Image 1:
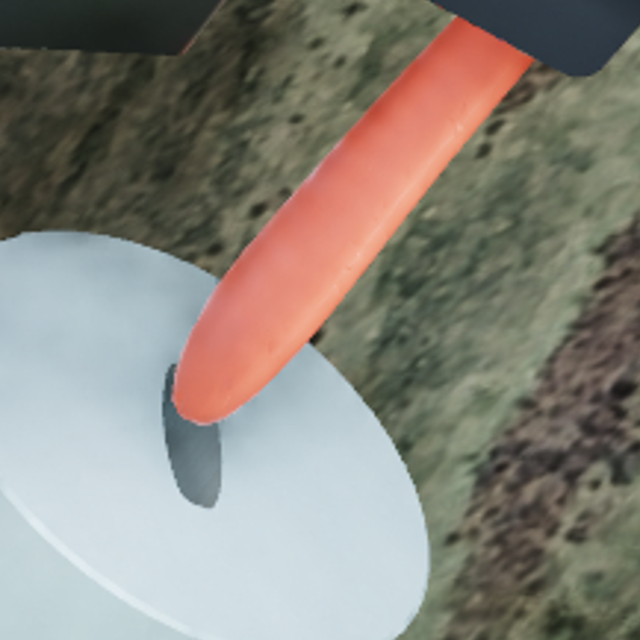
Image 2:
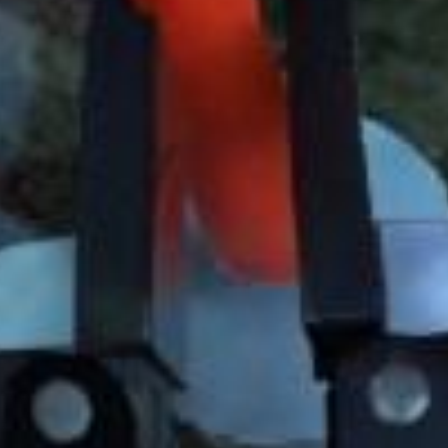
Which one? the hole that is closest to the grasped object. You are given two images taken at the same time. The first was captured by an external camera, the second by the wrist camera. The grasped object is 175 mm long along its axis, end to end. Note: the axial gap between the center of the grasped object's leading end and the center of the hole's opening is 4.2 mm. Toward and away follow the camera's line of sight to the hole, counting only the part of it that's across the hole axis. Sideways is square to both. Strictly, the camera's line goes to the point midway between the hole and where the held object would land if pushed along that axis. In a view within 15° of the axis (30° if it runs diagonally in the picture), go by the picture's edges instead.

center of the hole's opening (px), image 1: (192, 434)
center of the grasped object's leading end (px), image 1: (178, 403)
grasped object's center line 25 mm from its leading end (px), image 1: (310, 251)
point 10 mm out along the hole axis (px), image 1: (239, 374)
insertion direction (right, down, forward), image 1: [-0.48, 0.64, 0.59]
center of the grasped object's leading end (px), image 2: (286, 280)
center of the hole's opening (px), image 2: (278, 264)
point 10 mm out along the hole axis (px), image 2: (271, 246)
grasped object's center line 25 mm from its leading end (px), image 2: (269, 226)
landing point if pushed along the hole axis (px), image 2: (288, 287)
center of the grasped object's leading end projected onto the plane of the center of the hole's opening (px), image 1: (158, 428)
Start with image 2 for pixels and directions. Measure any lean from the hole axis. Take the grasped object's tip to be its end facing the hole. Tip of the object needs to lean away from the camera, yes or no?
Yes
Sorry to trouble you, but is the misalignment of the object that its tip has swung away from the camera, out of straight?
No
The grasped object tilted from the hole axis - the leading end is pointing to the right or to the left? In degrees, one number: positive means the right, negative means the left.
-1
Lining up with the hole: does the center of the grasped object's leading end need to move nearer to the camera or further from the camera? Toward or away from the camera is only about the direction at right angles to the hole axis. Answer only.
further
